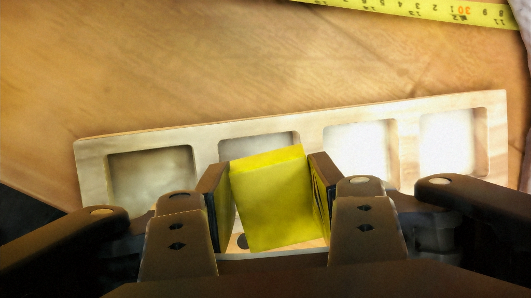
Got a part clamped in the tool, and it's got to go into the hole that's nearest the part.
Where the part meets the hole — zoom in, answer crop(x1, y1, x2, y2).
crop(150, 100, 330, 280)
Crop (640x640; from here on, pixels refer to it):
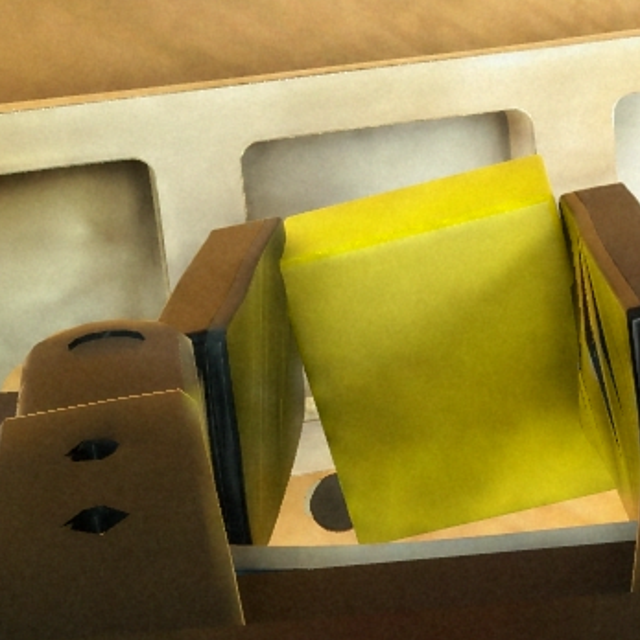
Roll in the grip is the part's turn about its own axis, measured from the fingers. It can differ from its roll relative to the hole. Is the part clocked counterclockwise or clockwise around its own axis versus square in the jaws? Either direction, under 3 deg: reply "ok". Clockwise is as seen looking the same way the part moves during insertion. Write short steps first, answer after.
Across its leading end, its midline runs from [325, 352] to [577, 290]
Square in the fingers, that would run from [321, 332] to [580, 310]
So it's rolled about 10° counterclockwise
So: counterclockwise
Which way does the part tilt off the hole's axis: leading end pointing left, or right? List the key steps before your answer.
Leading end at [450, 321]
10 mm back along its center line: [453, 358]
If it were straight, that would be at [472, 345]
The difference has a component of 18.4 px left
At about 9.61 px/mm, that's 18.4 / 9.61 = 1.9 mm
Its rear end leans asin(1.9 / 10) = 11° that way, so its leading end points right
So: right
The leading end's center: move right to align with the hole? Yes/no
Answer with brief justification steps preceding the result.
Leading end at [450, 321], hole at [401, 265]
Gap along the axis ≈ 39.5 mm
Pushed straight in, it lands at [384, 251]
Its miss has a component of 16.6 px left
Scale that way ≈ 7.4 px/mm
Offset = 16.6 / 7.4 = 2.2 mm
So: yes
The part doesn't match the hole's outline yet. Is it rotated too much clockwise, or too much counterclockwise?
It's rotated too much counterclockwise.
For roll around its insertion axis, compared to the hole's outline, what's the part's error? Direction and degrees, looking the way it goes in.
Counterclockwise 10°
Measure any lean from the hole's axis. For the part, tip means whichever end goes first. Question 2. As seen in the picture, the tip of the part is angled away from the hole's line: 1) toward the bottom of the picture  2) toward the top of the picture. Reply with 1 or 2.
2
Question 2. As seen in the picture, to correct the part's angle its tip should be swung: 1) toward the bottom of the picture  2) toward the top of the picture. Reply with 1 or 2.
1
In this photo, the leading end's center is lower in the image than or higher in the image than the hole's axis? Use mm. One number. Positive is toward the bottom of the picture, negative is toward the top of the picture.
-2.0
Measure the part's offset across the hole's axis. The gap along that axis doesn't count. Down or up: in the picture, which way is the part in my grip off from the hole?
up
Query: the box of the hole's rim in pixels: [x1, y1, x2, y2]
[236, 104, 555, 426]
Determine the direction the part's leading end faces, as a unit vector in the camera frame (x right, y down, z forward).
[0.00, -0.28, 0.96]
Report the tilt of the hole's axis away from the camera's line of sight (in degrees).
16
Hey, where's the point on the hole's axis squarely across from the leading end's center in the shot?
[470, 338]
